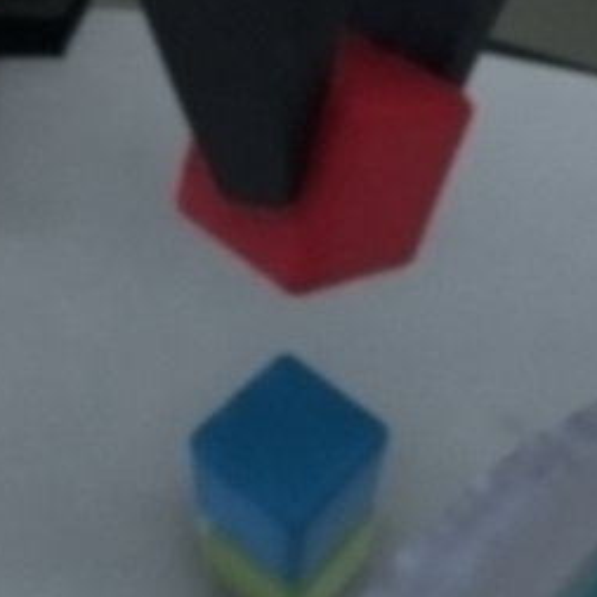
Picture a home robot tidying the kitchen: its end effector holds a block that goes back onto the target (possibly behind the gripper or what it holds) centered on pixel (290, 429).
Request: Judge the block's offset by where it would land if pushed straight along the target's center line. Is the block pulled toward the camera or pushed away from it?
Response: pushed
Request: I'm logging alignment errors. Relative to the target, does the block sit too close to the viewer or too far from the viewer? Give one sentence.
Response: It sits too far from the viewer.
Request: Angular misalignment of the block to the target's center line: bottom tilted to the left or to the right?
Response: left
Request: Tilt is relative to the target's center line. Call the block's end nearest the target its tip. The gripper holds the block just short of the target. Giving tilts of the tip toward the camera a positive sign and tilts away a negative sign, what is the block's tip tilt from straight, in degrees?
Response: +19.6°
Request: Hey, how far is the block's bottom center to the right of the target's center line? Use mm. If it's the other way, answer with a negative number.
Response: -2.1
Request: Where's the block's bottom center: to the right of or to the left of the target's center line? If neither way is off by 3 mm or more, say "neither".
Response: neither
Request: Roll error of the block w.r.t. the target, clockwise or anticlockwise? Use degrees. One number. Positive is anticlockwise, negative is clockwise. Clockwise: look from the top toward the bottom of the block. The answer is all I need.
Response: -5.7
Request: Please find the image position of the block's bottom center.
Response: [291, 241]
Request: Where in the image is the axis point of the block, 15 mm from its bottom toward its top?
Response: [324, 138]
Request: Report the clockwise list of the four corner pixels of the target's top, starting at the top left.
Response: [185, 434], [286, 344], [393, 424], [296, 525]
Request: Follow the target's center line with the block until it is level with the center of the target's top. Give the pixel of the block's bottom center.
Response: [279, 406]
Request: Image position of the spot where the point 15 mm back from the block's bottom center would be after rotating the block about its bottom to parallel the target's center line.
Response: [302, 154]
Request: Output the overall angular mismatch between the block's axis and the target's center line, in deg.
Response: 21.8
